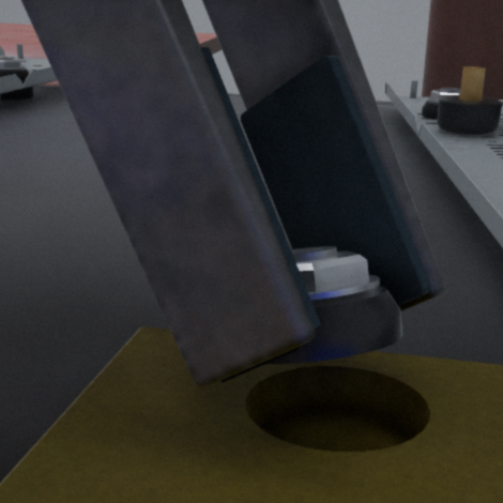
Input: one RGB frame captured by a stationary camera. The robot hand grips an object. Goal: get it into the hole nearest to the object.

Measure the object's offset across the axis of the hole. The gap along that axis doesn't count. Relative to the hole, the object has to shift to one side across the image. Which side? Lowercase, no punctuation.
right

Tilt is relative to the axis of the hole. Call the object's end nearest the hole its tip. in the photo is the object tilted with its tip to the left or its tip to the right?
right

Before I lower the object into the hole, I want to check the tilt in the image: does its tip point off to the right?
Yes

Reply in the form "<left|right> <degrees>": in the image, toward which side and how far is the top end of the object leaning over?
left 9.1

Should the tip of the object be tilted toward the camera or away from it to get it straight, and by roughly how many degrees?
Away from the camera, 13.0°

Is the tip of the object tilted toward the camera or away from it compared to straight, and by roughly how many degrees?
Toward the camera, 13.0°
